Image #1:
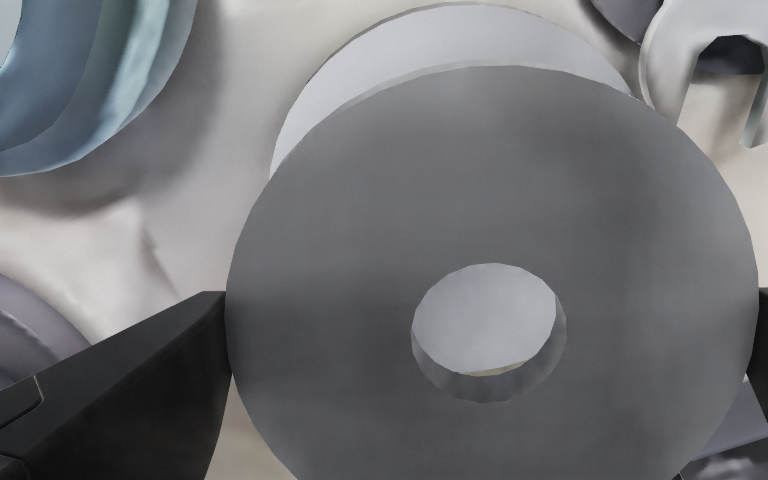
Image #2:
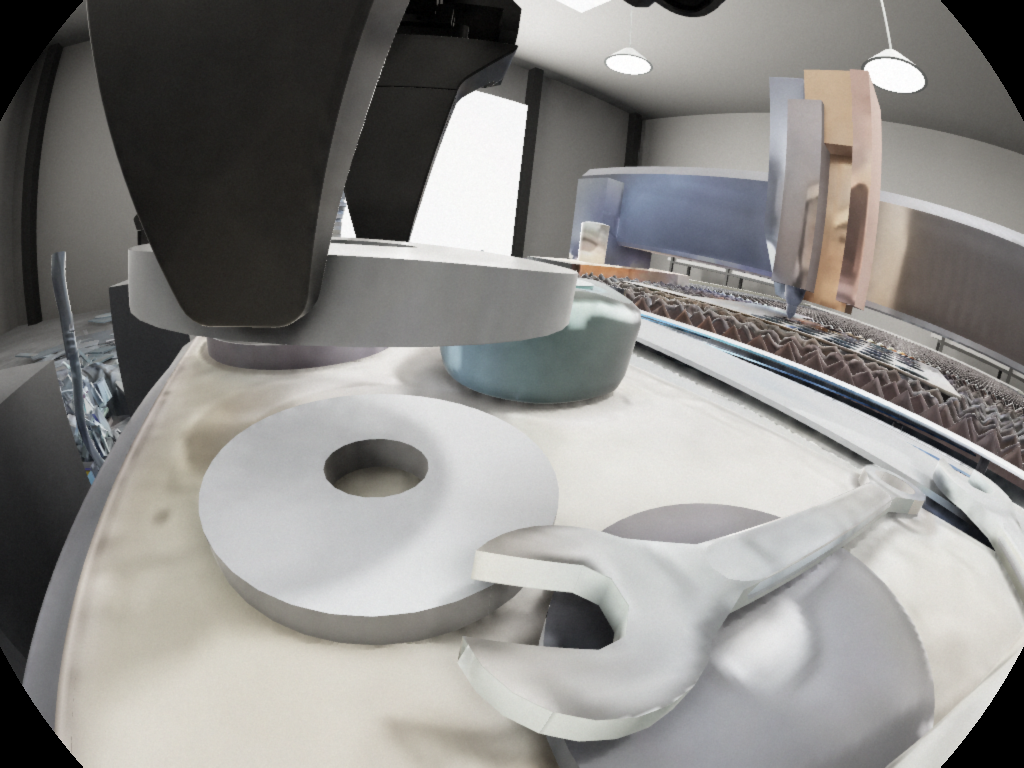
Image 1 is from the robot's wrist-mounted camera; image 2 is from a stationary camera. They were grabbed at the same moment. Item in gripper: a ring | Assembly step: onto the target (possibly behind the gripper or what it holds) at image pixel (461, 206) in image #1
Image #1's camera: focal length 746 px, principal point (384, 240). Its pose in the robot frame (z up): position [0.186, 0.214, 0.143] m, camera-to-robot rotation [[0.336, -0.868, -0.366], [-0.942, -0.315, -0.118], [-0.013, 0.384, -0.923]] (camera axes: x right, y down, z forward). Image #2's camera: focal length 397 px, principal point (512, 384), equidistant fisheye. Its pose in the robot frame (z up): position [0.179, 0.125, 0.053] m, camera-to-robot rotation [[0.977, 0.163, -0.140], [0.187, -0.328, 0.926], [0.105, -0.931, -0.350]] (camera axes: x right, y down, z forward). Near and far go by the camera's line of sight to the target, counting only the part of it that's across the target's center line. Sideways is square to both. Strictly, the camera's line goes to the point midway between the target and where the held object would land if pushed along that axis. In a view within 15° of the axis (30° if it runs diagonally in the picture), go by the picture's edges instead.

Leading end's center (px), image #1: (482, 312)
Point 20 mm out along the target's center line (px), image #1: (471, 247)
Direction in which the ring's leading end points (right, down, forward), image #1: [0.02, -0.34, 0.94]
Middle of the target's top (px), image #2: (376, 464)
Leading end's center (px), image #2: (351, 286)
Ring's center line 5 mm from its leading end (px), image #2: (353, 257)
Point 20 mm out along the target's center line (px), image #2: (372, 371)
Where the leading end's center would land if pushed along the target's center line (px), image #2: (357, 464)
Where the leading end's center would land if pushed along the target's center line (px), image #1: (462, 225)

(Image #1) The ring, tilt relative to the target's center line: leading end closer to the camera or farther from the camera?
Farther

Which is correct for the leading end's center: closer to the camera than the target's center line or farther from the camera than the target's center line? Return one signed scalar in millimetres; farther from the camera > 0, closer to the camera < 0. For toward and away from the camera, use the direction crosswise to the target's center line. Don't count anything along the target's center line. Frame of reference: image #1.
+3.8

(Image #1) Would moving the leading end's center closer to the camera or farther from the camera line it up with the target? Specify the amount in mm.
Closer, 3.8 mm
